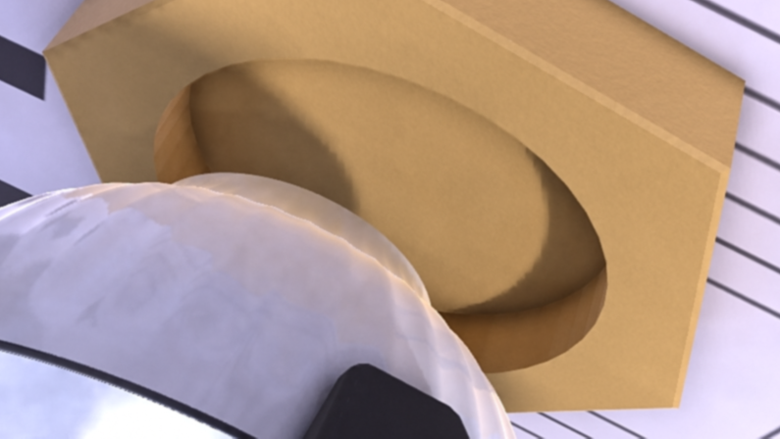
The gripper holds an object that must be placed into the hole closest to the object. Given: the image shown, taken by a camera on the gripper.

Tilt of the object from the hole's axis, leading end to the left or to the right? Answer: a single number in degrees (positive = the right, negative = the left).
-1

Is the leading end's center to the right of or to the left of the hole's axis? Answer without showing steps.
Left

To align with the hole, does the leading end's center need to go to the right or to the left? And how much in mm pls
Right, 10 mm

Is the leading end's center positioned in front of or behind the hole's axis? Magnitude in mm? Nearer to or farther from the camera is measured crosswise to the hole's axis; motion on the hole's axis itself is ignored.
Behind, 7 mm

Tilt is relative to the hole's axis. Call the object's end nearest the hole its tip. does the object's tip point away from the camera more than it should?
yes

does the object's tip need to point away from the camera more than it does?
no

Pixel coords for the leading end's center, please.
(283, 282)

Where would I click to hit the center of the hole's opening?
(367, 237)

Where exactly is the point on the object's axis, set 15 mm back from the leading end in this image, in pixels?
(251, 351)

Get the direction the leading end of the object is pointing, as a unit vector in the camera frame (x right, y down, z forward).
[0.33, -0.69, 0.65]

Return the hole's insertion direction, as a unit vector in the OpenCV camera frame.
[0.35, -0.71, 0.60]

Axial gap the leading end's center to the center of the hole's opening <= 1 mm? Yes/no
No

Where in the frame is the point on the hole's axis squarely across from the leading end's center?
(345, 287)

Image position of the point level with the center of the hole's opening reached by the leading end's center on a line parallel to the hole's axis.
(307, 233)

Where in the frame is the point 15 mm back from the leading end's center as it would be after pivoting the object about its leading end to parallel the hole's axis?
(249, 353)
